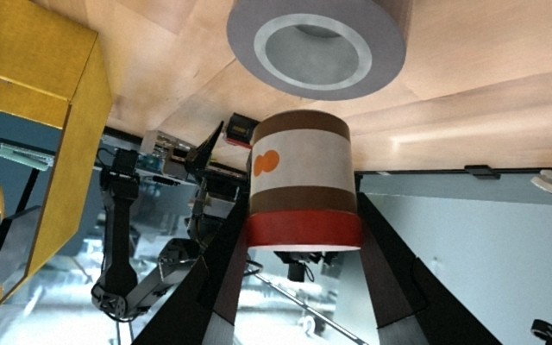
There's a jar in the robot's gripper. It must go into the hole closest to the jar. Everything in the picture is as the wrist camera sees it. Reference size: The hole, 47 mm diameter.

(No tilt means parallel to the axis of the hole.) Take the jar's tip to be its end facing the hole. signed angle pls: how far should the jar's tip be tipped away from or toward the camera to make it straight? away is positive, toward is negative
-10°
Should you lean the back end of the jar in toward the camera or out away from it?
away
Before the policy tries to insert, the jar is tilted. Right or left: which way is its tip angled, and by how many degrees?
Left, 13 degrees
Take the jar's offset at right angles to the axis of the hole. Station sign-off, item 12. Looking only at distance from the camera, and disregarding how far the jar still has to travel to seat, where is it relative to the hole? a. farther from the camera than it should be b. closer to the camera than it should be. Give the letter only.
b
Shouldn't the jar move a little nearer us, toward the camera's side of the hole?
No
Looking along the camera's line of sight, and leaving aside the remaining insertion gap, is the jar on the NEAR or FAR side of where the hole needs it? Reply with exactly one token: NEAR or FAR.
NEAR
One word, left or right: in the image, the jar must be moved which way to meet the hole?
left
